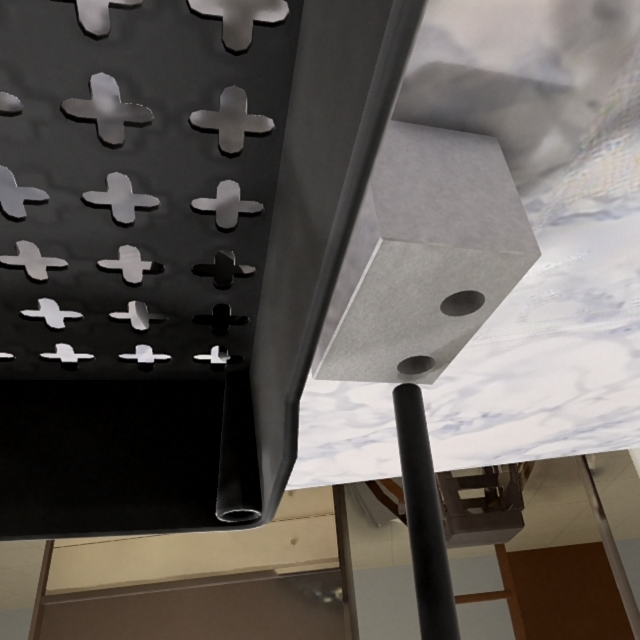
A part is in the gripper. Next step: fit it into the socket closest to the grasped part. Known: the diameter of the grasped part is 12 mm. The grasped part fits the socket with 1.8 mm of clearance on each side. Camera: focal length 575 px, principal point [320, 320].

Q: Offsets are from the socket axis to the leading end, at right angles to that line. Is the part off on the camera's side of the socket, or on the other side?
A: the other side
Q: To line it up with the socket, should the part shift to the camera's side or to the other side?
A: the camera's side
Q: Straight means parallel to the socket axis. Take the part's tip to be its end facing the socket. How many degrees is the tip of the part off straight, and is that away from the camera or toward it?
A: 7.4°, away from the camera
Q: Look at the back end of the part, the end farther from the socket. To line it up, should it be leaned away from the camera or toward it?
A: Away
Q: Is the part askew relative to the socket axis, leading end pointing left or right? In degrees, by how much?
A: right, 2.2 deg
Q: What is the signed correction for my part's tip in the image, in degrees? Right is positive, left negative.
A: -2.2°
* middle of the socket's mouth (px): [416, 365]
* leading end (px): [406, 390]
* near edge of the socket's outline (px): [414, 356]
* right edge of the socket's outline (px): [435, 361]
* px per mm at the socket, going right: 2.5
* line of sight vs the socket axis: 62.2 deg
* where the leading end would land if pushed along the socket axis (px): [403, 376]
